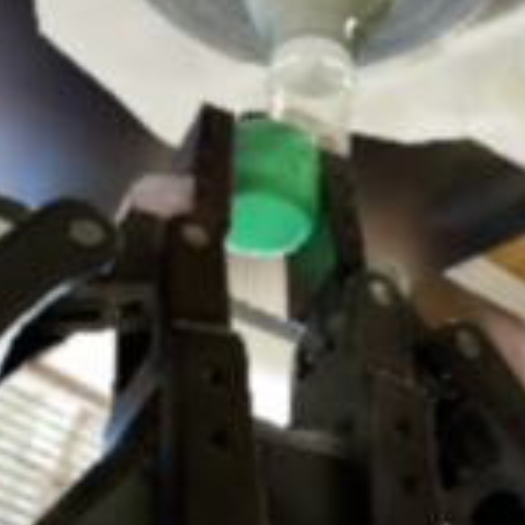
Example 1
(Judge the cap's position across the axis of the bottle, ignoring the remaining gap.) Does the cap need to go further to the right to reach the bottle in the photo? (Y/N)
Y
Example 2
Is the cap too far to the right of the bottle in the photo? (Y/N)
N
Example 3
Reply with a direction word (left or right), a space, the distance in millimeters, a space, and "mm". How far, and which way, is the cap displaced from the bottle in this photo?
left 10 mm
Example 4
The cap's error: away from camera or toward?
Toward the camera.
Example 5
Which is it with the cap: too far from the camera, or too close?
Too close to the camera, 4 mm.
